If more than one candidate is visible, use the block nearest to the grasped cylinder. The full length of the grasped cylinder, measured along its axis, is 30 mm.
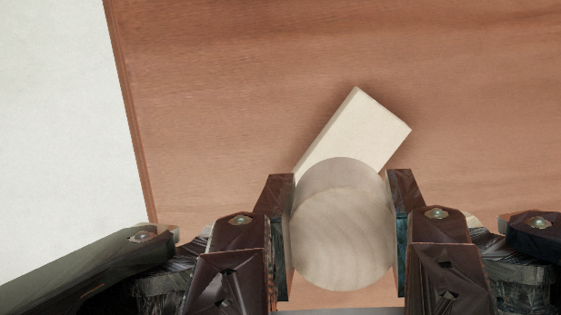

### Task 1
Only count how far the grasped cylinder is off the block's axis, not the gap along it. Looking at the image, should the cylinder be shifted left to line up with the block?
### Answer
No

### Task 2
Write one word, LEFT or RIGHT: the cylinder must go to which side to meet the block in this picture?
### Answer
RIGHT

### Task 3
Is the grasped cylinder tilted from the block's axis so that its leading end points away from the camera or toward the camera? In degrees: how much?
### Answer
away, 1 degree

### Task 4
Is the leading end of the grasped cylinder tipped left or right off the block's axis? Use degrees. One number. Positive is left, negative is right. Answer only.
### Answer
-4

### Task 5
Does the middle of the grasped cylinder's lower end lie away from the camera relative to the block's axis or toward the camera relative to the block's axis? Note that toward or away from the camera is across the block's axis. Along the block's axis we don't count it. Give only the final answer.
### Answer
toward

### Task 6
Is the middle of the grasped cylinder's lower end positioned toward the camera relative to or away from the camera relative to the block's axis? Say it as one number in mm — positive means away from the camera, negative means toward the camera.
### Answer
-9.0

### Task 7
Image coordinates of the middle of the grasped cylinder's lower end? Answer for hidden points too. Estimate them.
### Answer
[340, 201]

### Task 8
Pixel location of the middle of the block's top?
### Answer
[342, 166]

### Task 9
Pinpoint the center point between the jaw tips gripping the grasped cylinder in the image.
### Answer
[341, 203]

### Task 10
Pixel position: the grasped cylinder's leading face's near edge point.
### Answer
[328, 157]

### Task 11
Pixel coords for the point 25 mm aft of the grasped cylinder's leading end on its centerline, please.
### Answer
[341, 234]

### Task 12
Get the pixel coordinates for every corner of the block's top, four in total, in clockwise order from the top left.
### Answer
[358, 89], [412, 130], [328, 236], [274, 201]

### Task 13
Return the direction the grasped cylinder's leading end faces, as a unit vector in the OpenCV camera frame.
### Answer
[0.01, -0.29, 0.96]

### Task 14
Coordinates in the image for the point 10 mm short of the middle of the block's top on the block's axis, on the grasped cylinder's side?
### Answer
[344, 173]

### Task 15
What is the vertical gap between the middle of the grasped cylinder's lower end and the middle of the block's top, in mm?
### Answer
64.8 mm

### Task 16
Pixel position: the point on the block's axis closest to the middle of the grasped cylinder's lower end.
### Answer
[360, 224]

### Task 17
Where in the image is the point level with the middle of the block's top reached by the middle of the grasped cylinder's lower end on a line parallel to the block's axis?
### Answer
[328, 149]
